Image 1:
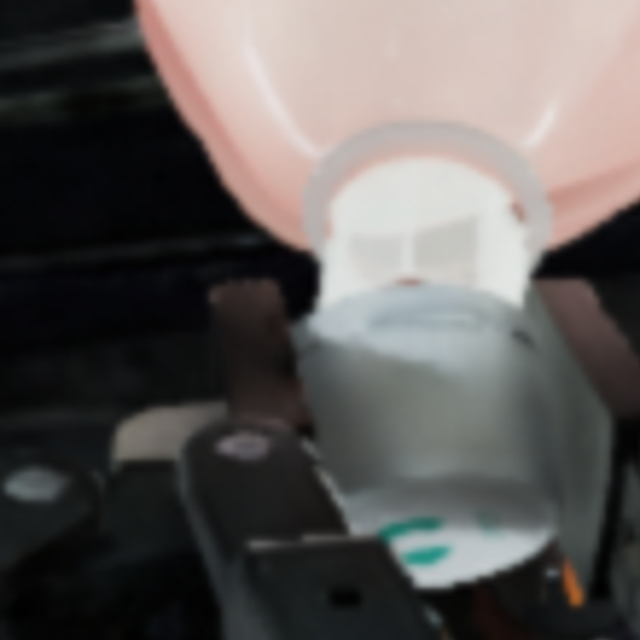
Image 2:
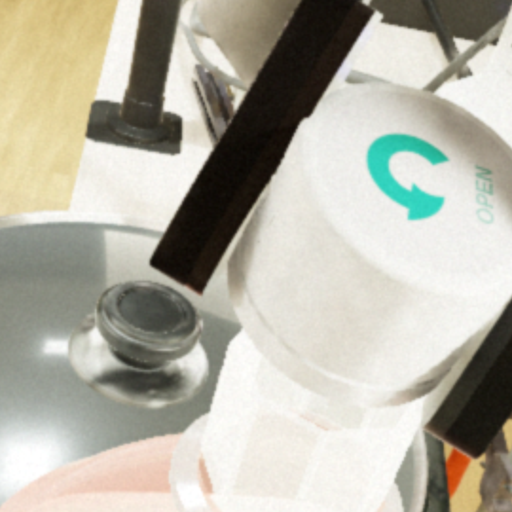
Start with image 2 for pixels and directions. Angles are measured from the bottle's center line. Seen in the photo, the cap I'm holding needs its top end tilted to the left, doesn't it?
Yes
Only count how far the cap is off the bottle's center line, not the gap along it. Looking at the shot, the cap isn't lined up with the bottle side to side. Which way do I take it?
Right
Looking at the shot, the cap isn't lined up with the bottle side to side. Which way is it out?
Left
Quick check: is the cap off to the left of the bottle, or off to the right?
It's off to the left.
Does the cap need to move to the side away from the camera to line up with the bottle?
No
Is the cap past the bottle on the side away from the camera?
Yes
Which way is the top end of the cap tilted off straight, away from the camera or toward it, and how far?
Toward the camera, 12 degrees
